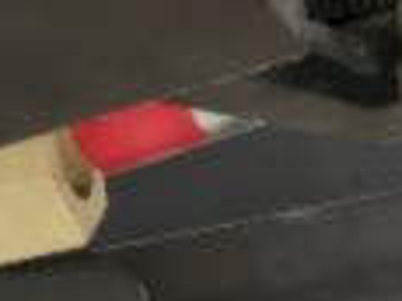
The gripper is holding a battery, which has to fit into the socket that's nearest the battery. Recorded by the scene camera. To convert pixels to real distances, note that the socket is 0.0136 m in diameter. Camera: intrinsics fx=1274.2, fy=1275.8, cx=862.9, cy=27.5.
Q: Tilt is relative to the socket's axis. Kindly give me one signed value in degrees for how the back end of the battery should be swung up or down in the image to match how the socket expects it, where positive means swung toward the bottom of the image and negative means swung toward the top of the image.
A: +7.0°
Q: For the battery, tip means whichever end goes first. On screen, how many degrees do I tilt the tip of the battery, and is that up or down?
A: 7.0°, up
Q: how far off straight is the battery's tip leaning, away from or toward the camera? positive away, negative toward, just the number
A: +11.9°
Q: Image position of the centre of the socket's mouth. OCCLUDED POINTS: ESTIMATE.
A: (72, 140)
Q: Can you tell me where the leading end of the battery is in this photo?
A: (81, 135)
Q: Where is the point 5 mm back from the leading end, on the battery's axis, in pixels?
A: (126, 121)
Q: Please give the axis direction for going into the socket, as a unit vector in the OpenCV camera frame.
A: [-0.93, 0.20, -0.31]
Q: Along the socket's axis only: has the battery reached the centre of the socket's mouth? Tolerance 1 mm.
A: yes
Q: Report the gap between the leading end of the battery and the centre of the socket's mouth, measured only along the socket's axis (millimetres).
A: 0.8 mm
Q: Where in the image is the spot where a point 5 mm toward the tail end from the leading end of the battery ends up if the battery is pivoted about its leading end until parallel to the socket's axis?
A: (131, 125)
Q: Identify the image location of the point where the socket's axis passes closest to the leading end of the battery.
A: (80, 138)
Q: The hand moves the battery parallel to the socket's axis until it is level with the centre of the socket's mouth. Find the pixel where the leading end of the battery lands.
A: (73, 137)
